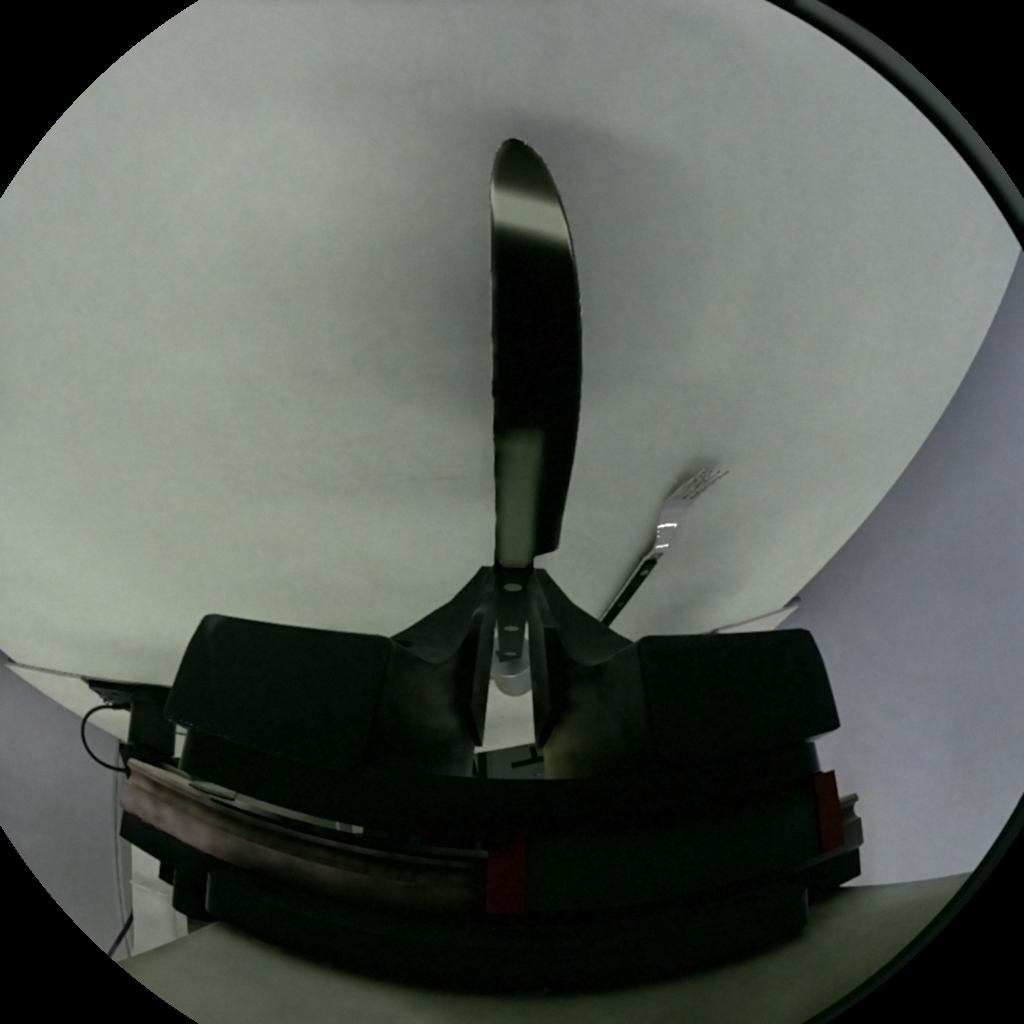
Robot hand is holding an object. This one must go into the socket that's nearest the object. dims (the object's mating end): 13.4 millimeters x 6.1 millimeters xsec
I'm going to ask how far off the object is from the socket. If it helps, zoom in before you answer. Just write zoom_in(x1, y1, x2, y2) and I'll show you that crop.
zoom_in(460, 600, 560, 700)
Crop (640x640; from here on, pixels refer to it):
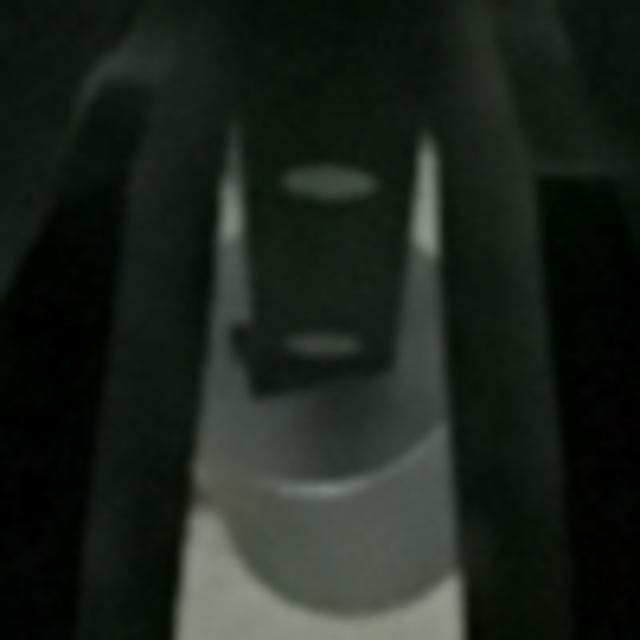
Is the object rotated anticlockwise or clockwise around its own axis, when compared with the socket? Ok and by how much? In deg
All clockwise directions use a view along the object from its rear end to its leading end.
clockwise, 14°
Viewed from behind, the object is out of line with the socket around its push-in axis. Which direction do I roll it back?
Counterclockwise
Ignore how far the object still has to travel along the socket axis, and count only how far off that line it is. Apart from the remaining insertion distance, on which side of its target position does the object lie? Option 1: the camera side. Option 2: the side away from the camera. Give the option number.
1
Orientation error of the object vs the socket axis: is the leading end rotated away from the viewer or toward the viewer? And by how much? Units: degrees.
away, 8°
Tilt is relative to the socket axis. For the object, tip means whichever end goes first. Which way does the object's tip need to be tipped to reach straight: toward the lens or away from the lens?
Toward the lens, by 8°.
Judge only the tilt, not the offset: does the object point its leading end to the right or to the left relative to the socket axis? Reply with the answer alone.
left
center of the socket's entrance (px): [316, 345]
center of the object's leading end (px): [323, 351]
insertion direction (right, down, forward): [0.08, 0.65, 0.75]
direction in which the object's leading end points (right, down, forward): [-0.02, 0.56, 0.83]
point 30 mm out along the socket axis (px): [283, 215]
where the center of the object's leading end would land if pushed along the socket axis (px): [325, 360]
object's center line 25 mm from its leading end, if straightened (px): [296, 244]
